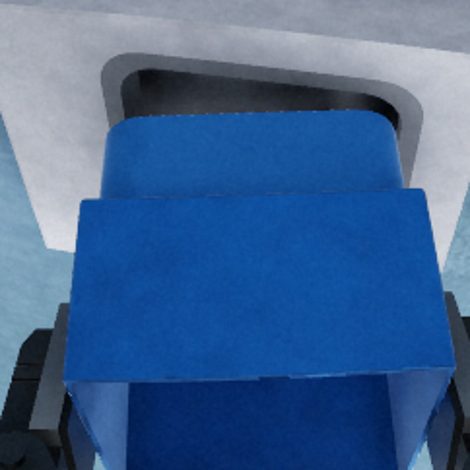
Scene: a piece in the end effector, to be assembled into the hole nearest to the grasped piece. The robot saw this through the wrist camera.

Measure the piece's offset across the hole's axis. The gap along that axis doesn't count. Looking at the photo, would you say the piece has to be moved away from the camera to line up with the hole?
Yes
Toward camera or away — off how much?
3 mm toward the camera.
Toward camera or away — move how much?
3 mm away from the camera.
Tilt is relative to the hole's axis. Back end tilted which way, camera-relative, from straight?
Toward the camera.
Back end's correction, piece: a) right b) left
b
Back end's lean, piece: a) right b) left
a
